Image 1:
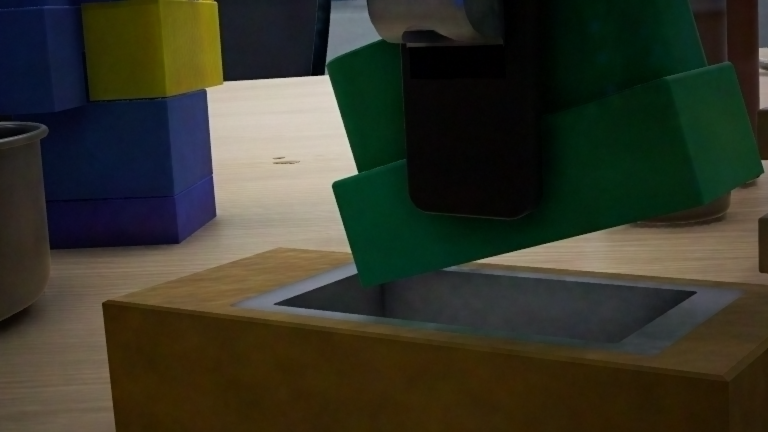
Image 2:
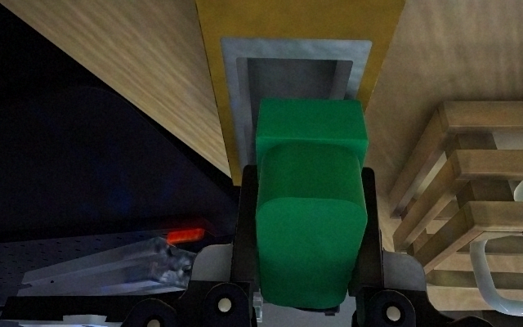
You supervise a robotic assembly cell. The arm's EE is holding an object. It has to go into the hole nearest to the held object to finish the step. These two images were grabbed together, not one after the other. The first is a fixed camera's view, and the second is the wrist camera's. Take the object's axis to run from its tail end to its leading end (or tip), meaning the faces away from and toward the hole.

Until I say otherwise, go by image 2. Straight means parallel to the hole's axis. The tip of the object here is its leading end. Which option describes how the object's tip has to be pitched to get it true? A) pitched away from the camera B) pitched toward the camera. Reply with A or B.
B
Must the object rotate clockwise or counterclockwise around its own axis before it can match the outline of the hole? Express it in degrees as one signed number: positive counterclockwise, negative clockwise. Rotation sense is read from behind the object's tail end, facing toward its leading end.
-1
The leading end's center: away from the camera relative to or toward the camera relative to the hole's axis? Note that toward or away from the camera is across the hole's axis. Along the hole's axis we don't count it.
Away
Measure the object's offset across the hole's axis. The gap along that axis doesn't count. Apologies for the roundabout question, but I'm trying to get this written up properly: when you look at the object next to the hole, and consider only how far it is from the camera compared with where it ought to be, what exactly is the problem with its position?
It's too far from the camera
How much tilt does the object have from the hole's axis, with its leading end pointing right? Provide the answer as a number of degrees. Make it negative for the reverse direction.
0
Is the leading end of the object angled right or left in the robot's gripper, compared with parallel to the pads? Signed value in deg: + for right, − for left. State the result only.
0
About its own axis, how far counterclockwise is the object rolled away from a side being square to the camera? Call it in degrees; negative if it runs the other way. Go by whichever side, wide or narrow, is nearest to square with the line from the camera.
-3
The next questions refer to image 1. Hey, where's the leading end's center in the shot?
[557, 231]
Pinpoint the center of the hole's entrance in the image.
[479, 298]
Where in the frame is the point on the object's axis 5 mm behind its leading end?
[549, 203]
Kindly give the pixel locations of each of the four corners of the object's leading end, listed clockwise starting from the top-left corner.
[360, 288], [450, 251], [766, 171], [703, 205]
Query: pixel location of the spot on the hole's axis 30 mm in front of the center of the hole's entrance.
[470, 122]
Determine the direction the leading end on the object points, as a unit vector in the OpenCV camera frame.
[0.29, 0.96, 0.02]
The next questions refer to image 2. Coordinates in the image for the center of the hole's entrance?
[289, 126]
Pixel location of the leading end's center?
[305, 169]
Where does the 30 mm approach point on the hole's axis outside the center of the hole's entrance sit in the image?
[287, 203]
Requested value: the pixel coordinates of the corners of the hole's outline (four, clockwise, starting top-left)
[235, 57], [353, 60], [324, 171], [248, 168]
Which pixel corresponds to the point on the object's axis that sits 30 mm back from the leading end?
[305, 238]
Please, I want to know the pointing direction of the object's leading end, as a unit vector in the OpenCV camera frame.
[0.08, -0.71, 0.70]
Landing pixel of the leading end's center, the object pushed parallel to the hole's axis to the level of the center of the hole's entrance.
[305, 144]
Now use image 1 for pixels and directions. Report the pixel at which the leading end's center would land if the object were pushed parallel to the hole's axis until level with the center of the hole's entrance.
[560, 295]
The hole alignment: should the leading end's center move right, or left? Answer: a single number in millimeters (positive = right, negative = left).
-13.6
